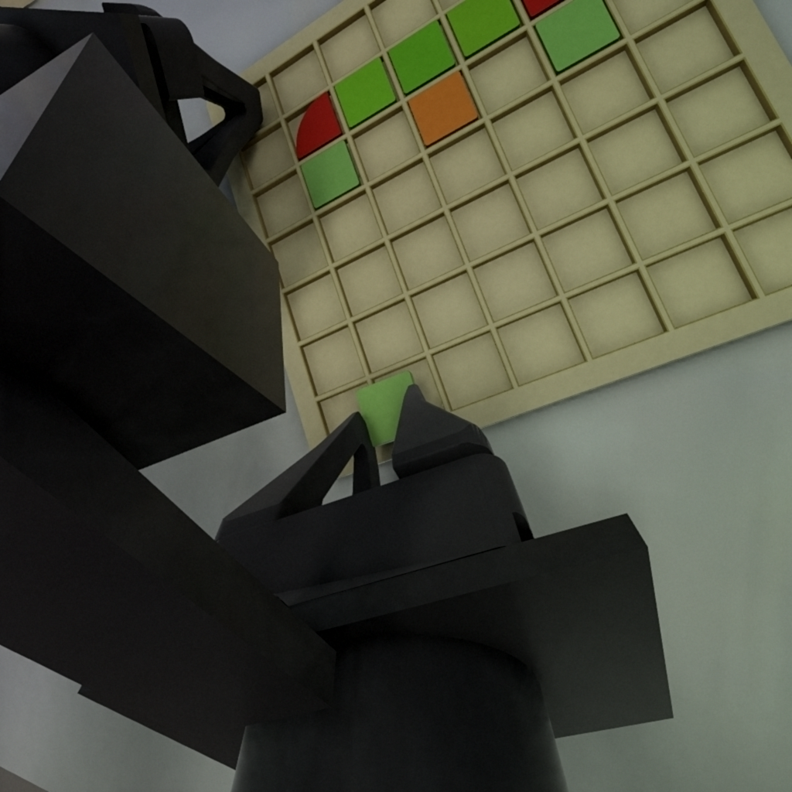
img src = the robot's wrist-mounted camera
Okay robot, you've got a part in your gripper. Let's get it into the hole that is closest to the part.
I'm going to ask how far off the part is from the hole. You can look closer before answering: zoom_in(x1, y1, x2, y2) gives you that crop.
zoom_in(300, 330, 470, 500)
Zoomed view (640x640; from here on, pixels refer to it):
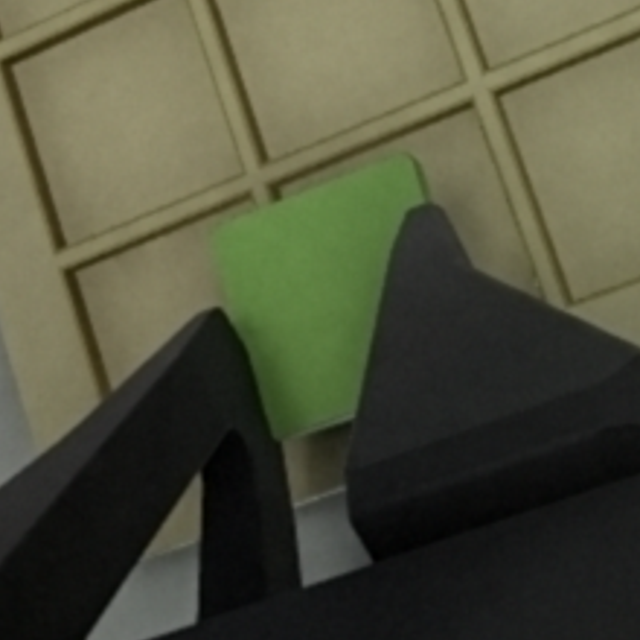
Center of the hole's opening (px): (403, 246)
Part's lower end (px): (348, 300)
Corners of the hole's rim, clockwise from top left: (268, 184), (471, 100), (546, 311), (336, 389)
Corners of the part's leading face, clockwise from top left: (220, 233), (420, 156), (486, 372), (277, 444)
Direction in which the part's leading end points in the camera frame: [0.33, 0.15, 0.93]
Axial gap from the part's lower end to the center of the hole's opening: 11 mm
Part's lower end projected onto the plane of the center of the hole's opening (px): (378, 302)

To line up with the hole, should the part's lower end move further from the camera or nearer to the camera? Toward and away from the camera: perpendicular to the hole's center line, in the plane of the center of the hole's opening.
Nearer

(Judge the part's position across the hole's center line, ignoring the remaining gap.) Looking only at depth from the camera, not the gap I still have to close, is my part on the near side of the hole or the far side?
It's on the far side.

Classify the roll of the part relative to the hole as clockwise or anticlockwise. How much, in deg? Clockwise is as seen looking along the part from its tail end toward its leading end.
Clockwise, 0.9 degrees

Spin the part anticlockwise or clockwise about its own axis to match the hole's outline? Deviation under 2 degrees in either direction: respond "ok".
ok

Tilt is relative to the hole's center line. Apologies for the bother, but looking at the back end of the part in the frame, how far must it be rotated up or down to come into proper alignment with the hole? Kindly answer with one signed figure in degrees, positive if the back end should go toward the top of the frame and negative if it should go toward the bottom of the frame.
-5.3°

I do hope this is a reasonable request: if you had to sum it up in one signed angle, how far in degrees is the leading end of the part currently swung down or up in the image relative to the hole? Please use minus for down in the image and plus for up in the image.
-5.3°
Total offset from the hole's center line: 7 mm
